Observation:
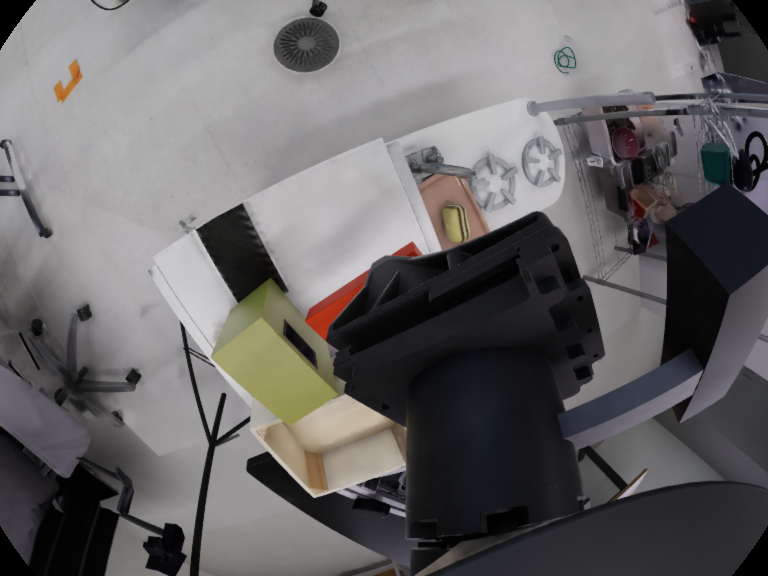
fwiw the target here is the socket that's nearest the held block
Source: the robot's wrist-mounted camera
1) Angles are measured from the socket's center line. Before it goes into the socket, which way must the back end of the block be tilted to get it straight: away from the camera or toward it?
The back end must be tilted 19° away from the camera.
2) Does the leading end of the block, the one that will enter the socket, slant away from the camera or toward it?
away
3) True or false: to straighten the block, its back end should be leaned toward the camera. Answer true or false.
false
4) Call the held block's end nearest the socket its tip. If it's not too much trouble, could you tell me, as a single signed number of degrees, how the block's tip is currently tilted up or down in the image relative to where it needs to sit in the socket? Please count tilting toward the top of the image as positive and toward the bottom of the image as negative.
+3°
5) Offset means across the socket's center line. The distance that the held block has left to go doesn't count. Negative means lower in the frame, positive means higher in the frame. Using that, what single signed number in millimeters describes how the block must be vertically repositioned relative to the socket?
-1.9 mm
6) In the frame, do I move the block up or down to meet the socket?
down
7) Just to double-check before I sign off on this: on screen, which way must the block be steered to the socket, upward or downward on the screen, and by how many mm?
Downward, 1.9 mm
